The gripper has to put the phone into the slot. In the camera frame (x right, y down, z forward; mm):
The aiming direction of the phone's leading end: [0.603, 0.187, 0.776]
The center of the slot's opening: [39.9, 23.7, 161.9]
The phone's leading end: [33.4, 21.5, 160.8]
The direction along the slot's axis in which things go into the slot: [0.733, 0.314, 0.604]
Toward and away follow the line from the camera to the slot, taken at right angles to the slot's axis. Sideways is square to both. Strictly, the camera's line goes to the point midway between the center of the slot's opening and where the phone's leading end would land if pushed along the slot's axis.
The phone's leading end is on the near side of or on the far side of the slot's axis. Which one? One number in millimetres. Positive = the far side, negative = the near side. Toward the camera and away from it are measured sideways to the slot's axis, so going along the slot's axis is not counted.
3
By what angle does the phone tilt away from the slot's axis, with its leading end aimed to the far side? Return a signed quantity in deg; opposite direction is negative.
14
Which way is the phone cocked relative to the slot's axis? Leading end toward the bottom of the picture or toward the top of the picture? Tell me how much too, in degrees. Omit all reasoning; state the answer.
up, 5°
